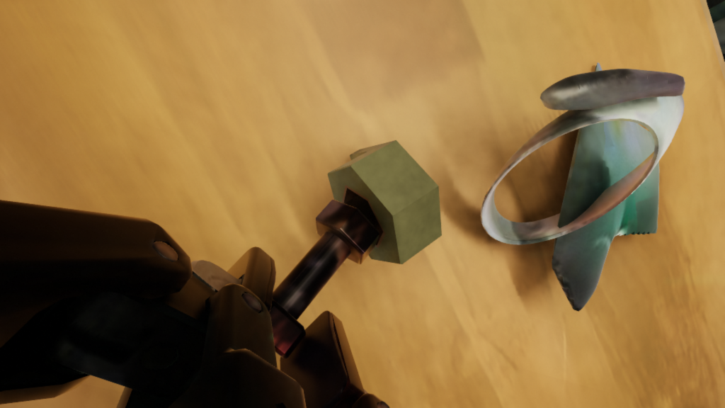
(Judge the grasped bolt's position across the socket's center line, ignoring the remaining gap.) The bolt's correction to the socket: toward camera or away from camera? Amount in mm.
Away from camera, 4 mm.

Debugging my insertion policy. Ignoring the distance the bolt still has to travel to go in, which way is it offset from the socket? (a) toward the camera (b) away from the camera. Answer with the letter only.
a

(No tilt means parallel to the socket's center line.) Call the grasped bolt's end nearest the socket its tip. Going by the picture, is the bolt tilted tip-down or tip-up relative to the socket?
tip-up

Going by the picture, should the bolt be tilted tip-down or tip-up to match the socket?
tip-down

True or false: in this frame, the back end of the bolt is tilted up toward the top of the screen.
False
